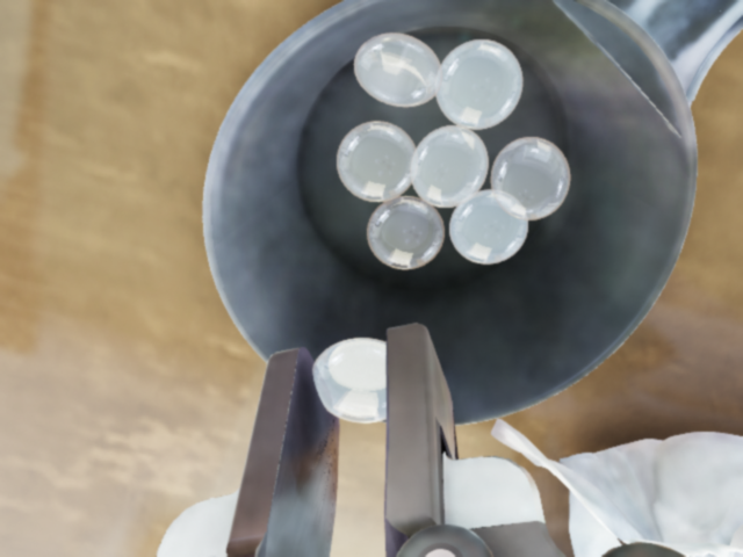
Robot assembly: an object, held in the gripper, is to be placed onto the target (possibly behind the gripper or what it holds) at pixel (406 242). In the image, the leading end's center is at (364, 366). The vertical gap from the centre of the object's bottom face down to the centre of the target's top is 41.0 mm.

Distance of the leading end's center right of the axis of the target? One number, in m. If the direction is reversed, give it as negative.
-0.0083

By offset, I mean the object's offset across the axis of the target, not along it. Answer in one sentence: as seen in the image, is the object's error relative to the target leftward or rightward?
Its error is leftward.

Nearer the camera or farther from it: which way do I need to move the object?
Nearer the camera.

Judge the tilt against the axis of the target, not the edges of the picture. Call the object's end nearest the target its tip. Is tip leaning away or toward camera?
toward

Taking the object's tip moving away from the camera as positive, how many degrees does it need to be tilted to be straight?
12°

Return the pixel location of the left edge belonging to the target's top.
(382, 242)

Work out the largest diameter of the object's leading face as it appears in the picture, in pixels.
97 px

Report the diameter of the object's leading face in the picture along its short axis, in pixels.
66 px

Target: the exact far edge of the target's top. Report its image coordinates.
(405, 264)

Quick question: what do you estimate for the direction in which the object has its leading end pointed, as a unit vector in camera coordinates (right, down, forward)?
[0.03, -0.63, 0.78]

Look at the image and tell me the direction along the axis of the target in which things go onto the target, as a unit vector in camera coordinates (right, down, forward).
[0.03, -0.45, 0.89]

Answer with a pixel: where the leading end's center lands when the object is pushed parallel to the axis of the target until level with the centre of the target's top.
(371, 269)
